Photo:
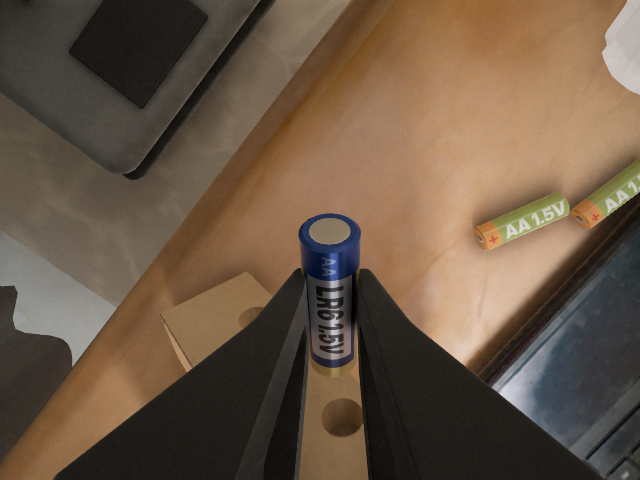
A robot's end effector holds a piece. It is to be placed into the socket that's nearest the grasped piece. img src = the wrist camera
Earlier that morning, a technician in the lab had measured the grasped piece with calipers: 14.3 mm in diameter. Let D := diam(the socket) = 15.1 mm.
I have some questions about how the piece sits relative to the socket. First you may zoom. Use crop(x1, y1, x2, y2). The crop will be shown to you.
crop(210, 170, 510, 470)
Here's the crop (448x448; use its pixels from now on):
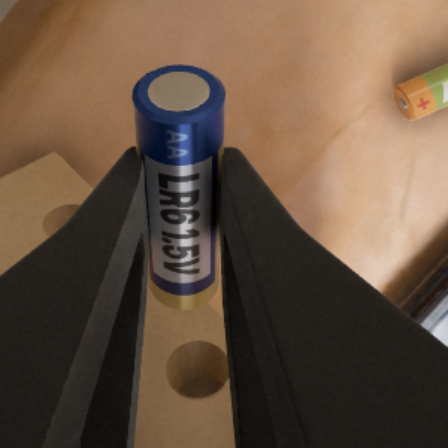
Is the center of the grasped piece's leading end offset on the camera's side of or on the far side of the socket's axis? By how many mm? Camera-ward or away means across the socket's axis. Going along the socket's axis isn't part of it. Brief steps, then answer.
Leading end at (183,281), socket at (197,368)
Gap along the axis ≈ 33.5 mm
Pushed straight in, it lands at (198,379)
Its miss has a component of 11.3 px towards the camera
Scale that way ≈ 3.85 px/mm
Offset = 11.3 / 3.85 = 2.9 mm
Final answer: 2.9 mm to the camera's side
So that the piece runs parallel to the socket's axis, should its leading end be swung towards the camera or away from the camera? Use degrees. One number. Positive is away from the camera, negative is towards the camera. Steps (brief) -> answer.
If it were straight, the piece would be seen about 41° from end-on
It's seen about 34° from end-on
Its rear end leans 41 - 34 = 7° towards the camera, so its leading end points away from the camera
Final answer: -7
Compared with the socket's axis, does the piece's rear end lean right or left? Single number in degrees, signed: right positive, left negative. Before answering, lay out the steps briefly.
Leading end at (183,281)
50 mm back along its center line: (178,92)
If it were straight, that would be at (152,72)
The difference has a component of 22.4 px right
At about 6.36 px/mm, that's 22.4 / 6.36 = 3.5 mm
Its rear end leans asin(3.5 / 50) = 4° that way, so its leading end points left
Final answer: 4
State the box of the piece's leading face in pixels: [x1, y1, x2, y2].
[148, 252, 219, 313]
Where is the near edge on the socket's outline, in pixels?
(201,398)
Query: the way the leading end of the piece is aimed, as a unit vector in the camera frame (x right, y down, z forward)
[0.04, 0.76, 0.65]
